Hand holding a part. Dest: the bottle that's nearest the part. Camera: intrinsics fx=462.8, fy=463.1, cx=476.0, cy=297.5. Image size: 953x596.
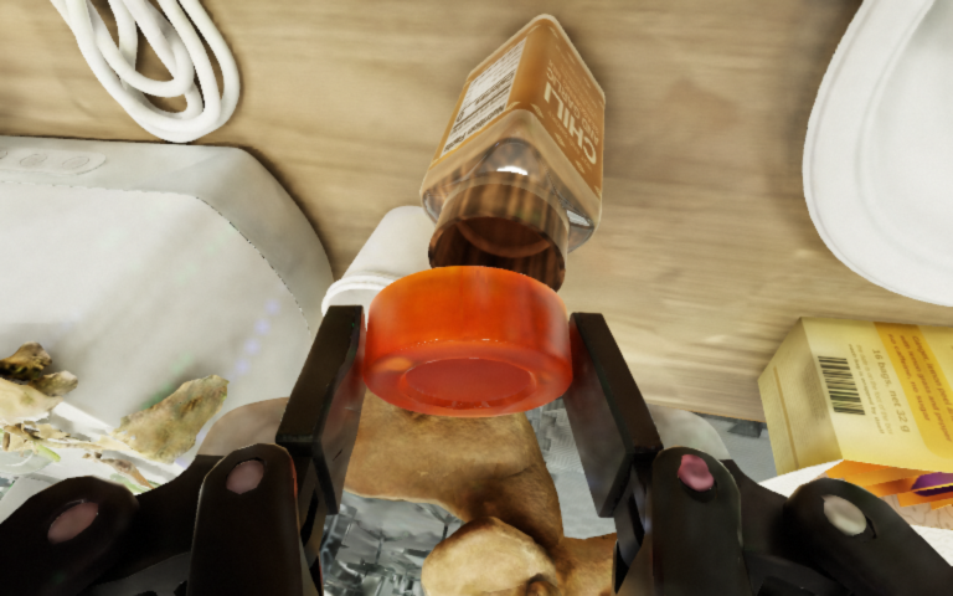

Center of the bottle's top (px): [495, 266]
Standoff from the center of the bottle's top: 24 mm
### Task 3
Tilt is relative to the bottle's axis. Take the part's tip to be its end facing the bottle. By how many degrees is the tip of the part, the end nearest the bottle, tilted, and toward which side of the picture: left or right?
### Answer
12° to the left
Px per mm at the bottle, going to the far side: 2.6
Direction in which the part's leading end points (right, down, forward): [0.00, -0.85, 0.53]
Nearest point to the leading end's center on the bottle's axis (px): [478, 339]
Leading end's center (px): [468, 322]
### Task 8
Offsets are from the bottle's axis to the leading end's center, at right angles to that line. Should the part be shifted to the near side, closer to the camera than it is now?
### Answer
No
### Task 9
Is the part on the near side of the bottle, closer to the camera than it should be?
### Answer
Yes
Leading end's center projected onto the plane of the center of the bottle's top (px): [487, 249]
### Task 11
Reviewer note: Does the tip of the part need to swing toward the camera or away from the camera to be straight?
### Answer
The tip needs to swing 7° away from the camera.
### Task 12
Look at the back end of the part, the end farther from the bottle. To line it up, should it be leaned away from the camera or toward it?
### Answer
Toward it
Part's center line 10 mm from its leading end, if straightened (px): [459, 359]
